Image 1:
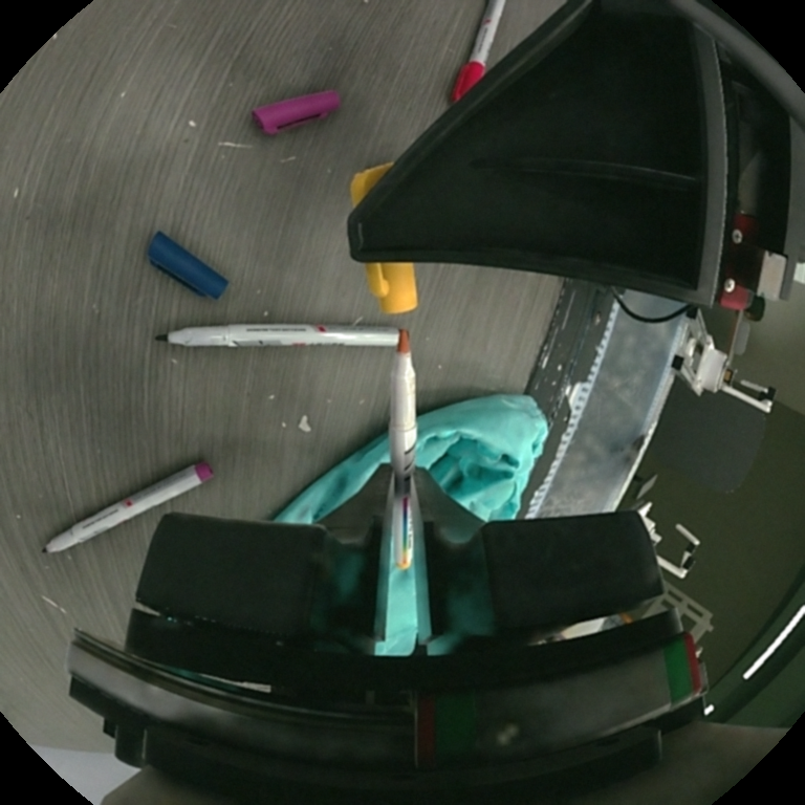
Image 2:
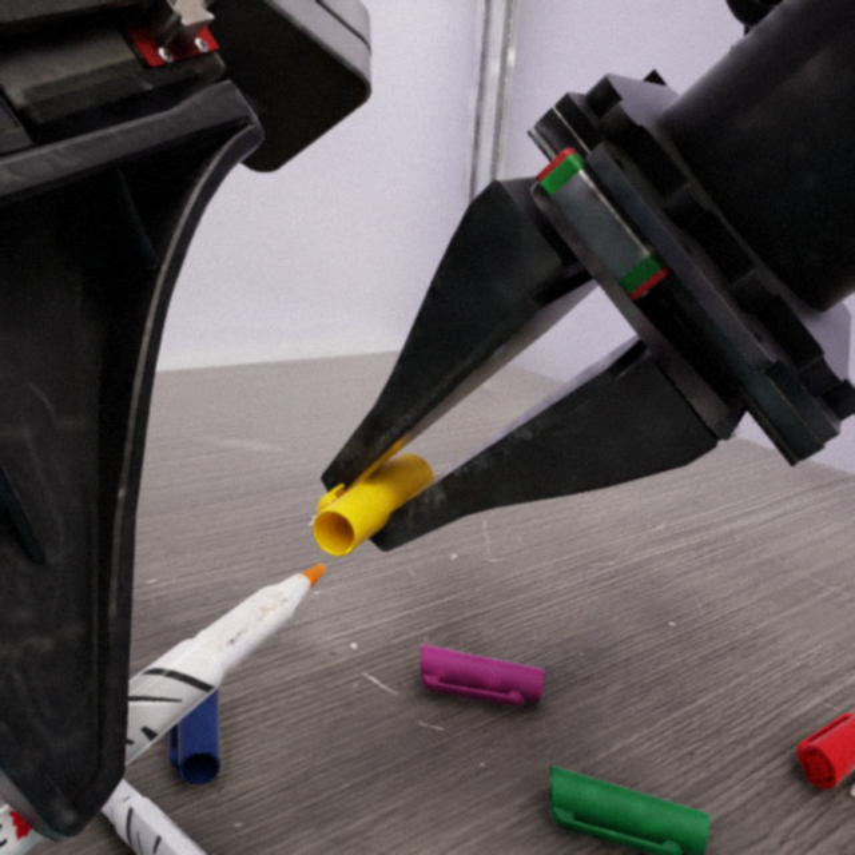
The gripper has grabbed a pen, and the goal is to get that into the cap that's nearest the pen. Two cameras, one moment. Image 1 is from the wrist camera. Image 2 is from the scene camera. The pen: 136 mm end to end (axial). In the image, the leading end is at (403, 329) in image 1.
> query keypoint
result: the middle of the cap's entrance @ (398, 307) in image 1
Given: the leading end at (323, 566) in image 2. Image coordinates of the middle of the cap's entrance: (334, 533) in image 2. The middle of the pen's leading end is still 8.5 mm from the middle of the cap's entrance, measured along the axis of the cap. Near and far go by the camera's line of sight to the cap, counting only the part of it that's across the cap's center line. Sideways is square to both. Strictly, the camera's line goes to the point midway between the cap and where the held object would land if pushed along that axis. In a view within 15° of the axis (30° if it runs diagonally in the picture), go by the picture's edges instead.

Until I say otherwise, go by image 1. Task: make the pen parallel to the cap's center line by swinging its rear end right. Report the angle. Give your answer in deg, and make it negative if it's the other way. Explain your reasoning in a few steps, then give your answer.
Leading end at (403, 329)
50 mm back along its center line: (402, 451)
If it were straight, that would be at (420, 452)
The difference has a component of 17.7 px left
At about 2.6 px/mm, that's 17.7 / 2.6 = 6.8 mm
Its rear end leans asin(6.8 / 50) = 8° that way, so its leading end points right
Final answer: 8

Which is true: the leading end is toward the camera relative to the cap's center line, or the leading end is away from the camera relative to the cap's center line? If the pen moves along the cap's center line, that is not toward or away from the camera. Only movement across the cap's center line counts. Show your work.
Image 1: leading end at (403, 329), cap at (398, 307)
Image 2: leading end at (323, 566), cap at (334, 533)
Let g be the gap along the axis, d the offset away from image 1's camera, and s the offset to the right in image 1
s ≈ 0.2 mm
In image 1 it looks 6.9 mm out along the axis: 0.96 g - 0.29 d = 6.9
In image 2 it looks 4.1 mm across the axis (down is positive): 0.96 d + 0.26 s = 4.1
Solving: g = 8.5 mm, d = 4.2 mm
Final answer: away

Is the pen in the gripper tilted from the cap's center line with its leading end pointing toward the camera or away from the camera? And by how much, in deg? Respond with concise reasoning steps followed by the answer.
Leading end at (403, 329)
50 mm back along its center line: (402, 451)
If it were straight, that would be at (420, 452)
The difference has a component of 3.0 px away from the camera
At about 1.68 px/mm, that's 3.0 / 1.68 = 1.8 mm
Its rear end leans asin(1.8 / 50) = 2° that way, so its leading end points toward the camera
Final answer: toward, 2°
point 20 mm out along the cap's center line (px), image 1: (408, 368)
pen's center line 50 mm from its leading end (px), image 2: (140, 712)
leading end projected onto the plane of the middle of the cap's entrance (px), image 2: (343, 550)
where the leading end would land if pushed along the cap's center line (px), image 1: (399, 303)
